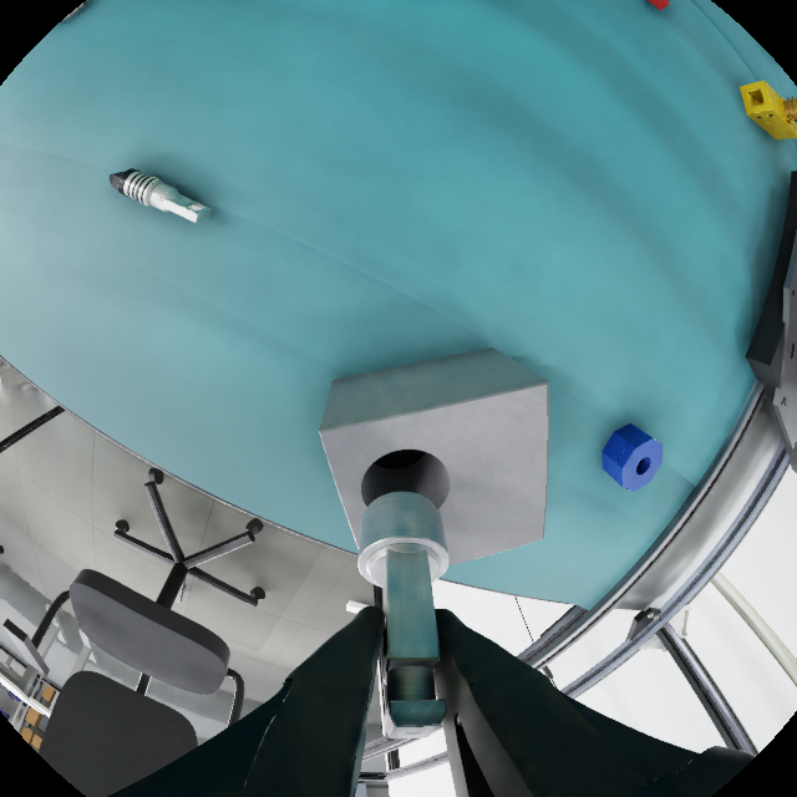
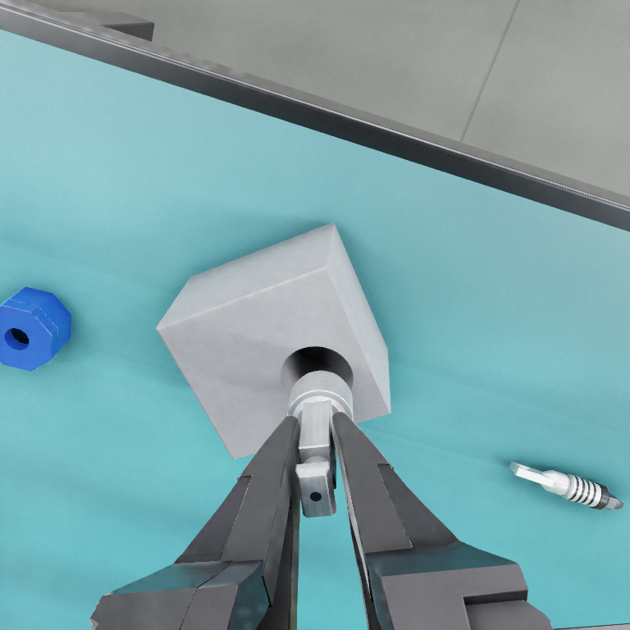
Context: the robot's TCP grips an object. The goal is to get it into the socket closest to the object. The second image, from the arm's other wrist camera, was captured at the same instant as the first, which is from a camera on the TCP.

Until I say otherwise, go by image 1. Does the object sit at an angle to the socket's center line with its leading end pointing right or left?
right

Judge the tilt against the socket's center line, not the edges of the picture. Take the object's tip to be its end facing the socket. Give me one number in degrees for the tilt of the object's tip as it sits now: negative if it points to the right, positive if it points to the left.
-4.5°

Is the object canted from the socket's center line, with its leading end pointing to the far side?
no

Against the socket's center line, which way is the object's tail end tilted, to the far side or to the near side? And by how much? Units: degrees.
far side, 4.4°

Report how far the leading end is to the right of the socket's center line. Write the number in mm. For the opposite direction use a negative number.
-2.9

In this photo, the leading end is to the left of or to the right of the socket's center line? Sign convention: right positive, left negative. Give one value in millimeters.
-2.9
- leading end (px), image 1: [401, 518]
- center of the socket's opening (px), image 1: [406, 488]
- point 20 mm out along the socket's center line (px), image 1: [415, 532]
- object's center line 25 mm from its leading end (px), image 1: [405, 595]
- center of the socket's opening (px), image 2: [316, 378]
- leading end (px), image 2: [321, 395]
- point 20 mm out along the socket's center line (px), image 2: [311, 410]
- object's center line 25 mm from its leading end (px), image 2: [319, 433]
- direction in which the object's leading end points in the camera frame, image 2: [0.04, -0.35, 0.94]
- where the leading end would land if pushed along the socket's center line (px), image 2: [323, 375]
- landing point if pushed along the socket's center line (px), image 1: [396, 490]
